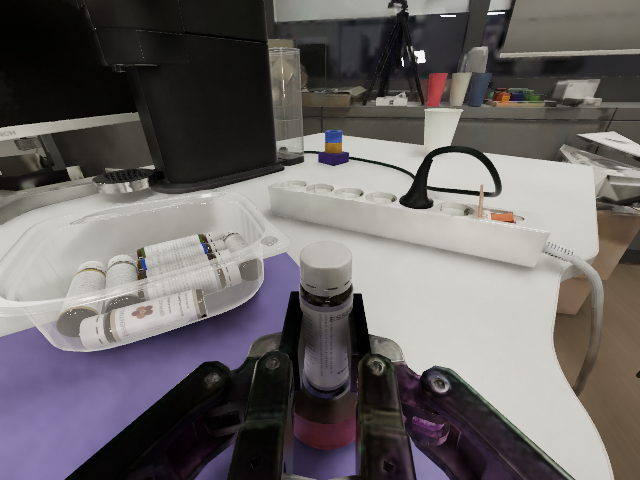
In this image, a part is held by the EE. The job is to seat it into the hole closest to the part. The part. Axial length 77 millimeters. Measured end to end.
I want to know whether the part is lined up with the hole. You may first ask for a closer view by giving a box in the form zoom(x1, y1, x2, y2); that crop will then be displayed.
zoom(230, 200, 460, 430)
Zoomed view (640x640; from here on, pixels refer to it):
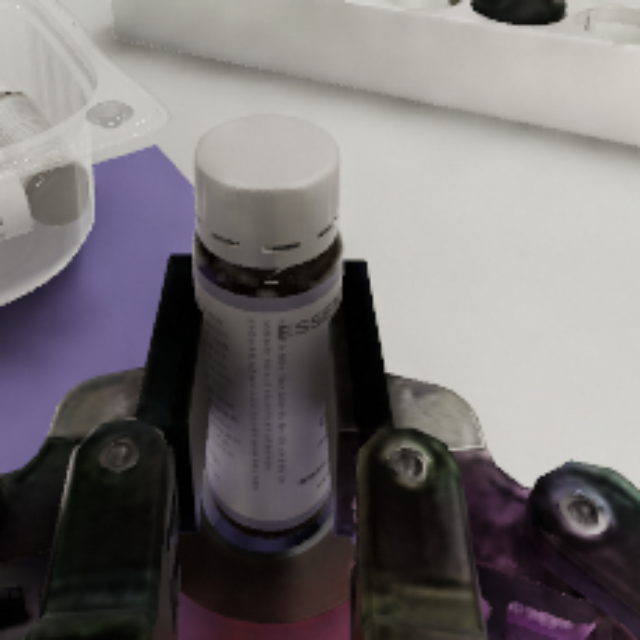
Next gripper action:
Move the part 2 mm away from the camera. Then push it straight in.
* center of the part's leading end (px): (270, 484)
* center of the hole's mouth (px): (269, 483)
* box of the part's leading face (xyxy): [210, 432, 330, 543]
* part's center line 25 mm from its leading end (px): (269, 395)
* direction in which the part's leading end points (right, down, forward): [0.02, 0.87, 0.49]
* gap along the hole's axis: 2 mm
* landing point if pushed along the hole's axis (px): (269, 491)
